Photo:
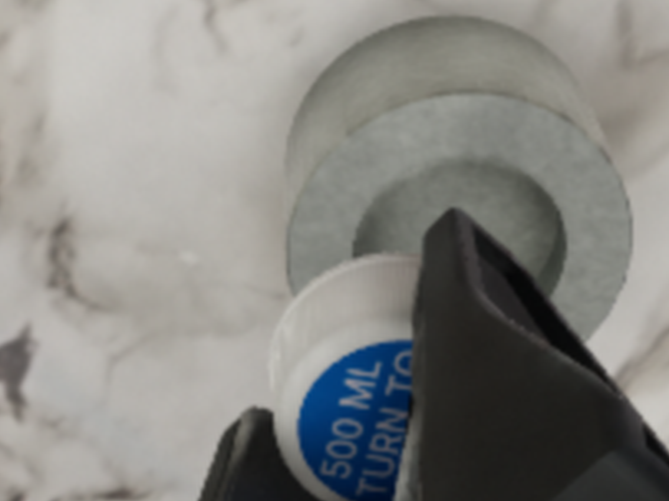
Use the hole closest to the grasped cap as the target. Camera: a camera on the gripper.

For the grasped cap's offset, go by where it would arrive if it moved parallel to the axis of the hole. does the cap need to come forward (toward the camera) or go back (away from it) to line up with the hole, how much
back, 9.2 mm
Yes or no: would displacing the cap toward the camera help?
No
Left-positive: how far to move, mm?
-11.3 mm
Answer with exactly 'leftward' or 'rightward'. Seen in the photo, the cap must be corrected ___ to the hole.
rightward
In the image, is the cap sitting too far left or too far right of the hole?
Left
